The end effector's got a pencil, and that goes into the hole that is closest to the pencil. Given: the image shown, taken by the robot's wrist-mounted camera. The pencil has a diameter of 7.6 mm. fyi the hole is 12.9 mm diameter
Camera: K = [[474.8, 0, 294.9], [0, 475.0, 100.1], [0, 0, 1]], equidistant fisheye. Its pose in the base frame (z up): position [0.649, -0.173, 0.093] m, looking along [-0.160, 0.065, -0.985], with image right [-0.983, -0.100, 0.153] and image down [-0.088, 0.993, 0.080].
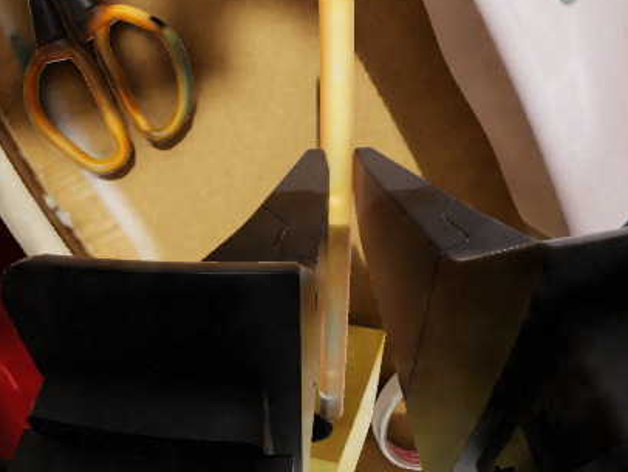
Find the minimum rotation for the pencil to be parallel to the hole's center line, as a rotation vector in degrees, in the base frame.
[8, 0, -5]

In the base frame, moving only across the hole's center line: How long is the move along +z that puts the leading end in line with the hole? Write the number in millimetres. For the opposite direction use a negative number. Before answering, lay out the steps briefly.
Move right ≈ -6.3 mm, along [-0.96, -0.05, 0.26]
Move to the far side ≈ -4.4 mm, along [-0.26, -0.01, -0.96]
z: -6.3 × 0.26 + -4.4 × -0.96 = 2.6 mm
So: 2.6

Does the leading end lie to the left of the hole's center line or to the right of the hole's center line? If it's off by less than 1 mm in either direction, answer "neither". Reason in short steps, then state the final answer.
Leading end at [330, 415], hole at [309, 427]
Gap along the axis ≈ 2.0 mm
Pushed straight in, it lands at [330, 419]
Its miss has a component of 19.8 px right
Scale that way ≈ 3.16 px/mm
Offset = 19.8 / 3.16 = 6.3 mm
So: Right

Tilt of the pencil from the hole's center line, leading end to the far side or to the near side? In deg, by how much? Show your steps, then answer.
If it were straight, the pencil would be seen about 48° from end-on
It's seen about 39° from end-on
Its back end leans 48 - 39 = 9° to the near side, so its leading end points to the far side
So: 9° to the far side

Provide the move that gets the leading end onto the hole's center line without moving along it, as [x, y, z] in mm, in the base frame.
[7.2, 0.4, 2.6]

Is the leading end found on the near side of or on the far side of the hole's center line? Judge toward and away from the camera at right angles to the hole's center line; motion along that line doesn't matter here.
Far side

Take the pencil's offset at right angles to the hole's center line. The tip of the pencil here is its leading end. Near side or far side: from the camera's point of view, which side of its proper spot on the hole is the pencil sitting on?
Far side

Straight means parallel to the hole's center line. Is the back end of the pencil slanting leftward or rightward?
It slants leftward.

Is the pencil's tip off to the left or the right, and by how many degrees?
The right, 3°

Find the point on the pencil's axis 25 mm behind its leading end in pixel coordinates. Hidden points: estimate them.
[332, 363]

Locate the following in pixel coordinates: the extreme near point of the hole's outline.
[307, 440]

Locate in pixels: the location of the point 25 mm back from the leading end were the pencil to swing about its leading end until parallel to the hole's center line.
[337, 355]
